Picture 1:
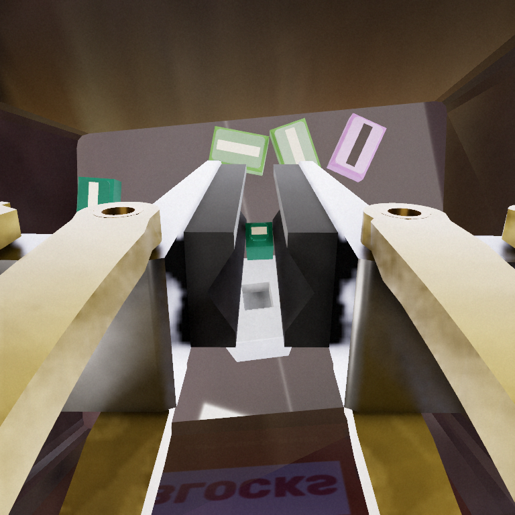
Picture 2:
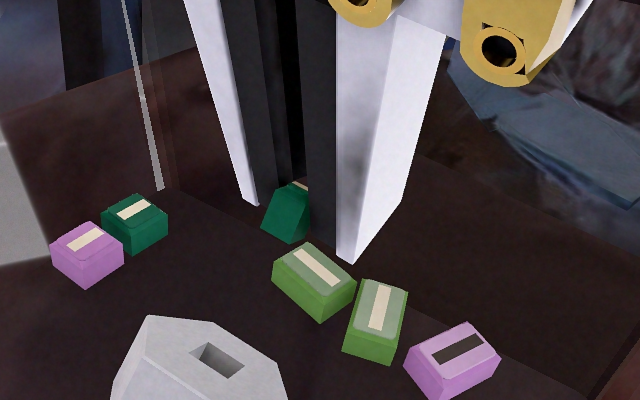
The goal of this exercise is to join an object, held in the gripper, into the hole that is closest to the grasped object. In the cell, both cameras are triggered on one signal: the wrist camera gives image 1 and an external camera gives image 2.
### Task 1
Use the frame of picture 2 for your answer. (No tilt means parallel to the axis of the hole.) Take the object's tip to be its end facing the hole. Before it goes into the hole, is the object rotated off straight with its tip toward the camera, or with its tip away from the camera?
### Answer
It's rotated with its tip away from the camera.
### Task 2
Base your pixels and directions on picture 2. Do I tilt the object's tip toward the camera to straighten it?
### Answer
Yes.
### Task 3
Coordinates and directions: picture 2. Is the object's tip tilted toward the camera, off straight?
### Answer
No.
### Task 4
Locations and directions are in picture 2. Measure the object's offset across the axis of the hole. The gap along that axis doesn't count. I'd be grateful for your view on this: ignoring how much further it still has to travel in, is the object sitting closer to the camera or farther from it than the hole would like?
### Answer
closer
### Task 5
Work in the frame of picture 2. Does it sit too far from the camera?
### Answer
No.
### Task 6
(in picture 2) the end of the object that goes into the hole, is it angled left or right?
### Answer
right
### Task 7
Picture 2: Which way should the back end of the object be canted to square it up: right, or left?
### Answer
It should be canted right.
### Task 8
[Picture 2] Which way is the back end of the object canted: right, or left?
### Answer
It's canted left.
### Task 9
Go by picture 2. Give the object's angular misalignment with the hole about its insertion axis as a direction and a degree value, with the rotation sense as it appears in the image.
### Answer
clockwise 5 deg
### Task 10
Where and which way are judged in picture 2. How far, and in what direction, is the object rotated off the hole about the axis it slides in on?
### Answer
5 degrees clockwise
